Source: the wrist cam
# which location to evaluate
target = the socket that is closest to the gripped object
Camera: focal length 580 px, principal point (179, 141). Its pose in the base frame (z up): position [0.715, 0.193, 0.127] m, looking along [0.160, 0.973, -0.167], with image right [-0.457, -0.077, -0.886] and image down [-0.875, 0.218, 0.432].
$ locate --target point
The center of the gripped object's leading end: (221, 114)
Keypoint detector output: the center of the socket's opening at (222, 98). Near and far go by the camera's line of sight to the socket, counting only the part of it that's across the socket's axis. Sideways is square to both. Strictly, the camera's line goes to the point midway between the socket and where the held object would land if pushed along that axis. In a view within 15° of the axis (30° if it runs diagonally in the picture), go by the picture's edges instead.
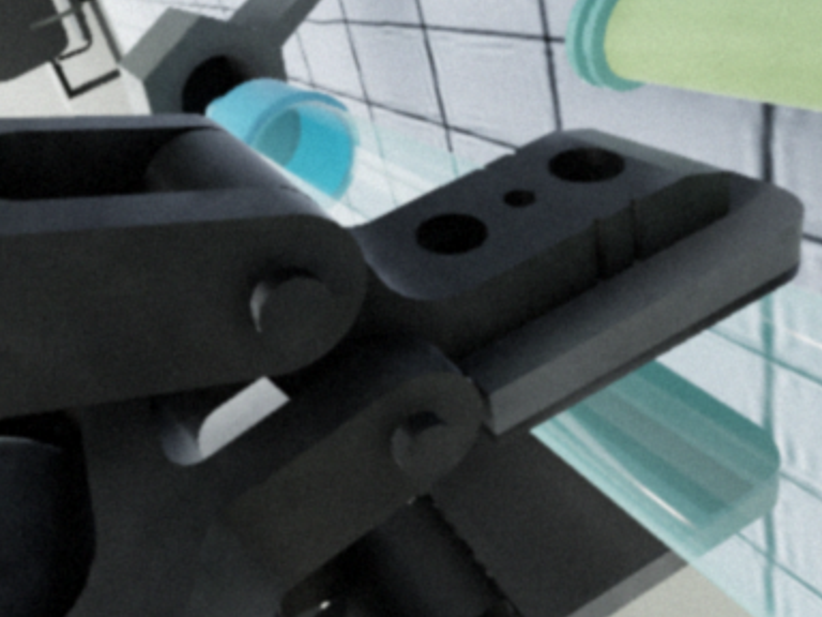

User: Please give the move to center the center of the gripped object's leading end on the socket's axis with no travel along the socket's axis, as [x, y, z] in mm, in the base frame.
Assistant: [2.6, -1.7, -3.2]
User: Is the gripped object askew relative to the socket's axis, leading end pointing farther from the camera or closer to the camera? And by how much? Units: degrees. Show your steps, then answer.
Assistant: If it were straight, the gripped object would be seen about 26° from end-on
It's seen about 27° from end-on
Its rear end leans 27 - 26 = 1° farther from the camera, so its leading end points closer to the camera
=> 1 degree closer
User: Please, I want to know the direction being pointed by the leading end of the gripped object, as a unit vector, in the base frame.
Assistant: [0.53, 0.85, 0.02]
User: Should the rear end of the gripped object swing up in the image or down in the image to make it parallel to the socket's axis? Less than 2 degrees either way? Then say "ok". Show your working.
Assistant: Leading end at (221, 114)
50 mm back along its center line: (306, 164)
If it were straight, that would be at (302, 166)
The difference has a component of 4.0 px up in the image
At about 4.35 px/mm, that's 4.0 / 4.35 = 0.9 mm
Its rear end leans asin(0.9 / 50) = 1° that way, so its leading end points down in the image
=> ok
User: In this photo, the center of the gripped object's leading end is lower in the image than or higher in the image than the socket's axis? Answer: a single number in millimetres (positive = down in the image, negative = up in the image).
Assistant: +4.4
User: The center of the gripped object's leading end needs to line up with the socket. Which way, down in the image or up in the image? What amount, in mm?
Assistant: 4.4 mm up
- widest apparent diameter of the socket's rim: 88 px
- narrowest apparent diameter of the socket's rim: 78 px
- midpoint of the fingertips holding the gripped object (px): (654, 333)
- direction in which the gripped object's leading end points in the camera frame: [-0.33, -0.27, 0.90]
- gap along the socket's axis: 4.1 mm
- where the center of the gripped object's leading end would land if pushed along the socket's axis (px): (216, 111)
